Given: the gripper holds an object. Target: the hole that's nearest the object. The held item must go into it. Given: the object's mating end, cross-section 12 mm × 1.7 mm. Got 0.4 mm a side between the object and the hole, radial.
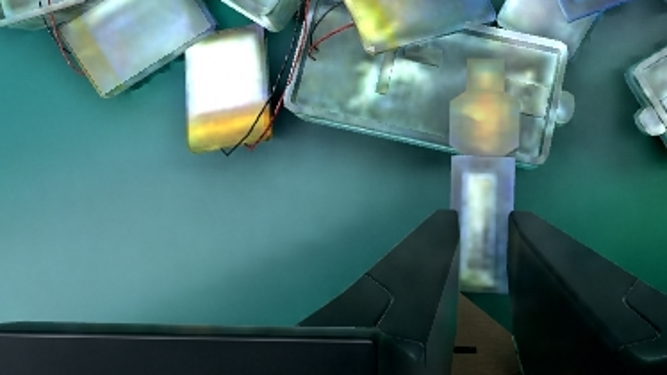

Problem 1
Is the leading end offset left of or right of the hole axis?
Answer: right

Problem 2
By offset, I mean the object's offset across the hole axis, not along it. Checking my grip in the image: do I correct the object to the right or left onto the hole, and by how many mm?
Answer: Left, 7.0 mm

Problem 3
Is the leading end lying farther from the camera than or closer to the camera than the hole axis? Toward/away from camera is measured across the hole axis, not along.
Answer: farther

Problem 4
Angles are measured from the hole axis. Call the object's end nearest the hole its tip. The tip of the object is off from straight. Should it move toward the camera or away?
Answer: away

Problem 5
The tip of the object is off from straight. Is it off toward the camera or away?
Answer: toward

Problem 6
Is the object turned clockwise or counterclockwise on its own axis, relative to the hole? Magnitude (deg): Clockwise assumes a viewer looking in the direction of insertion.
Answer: 6° clockwise

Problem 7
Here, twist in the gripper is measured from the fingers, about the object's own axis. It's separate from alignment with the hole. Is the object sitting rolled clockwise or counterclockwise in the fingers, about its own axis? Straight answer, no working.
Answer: clockwise

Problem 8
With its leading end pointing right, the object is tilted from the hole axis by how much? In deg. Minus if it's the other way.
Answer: 0

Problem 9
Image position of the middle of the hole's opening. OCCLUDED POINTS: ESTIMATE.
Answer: [441, 349]

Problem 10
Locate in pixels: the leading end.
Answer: [479, 292]

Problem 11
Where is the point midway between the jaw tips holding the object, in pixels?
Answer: [477, 237]

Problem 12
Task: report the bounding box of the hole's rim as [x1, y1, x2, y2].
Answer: [405, 346, 477, 353]

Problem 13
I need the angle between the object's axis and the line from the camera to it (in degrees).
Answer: 74

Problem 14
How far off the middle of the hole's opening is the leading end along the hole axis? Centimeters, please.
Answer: 0.90 cm

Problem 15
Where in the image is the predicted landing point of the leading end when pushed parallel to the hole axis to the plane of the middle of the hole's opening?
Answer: [479, 338]

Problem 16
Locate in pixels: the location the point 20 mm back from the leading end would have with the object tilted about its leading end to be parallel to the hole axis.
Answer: [481, 187]

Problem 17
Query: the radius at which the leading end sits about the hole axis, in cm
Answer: 0.88
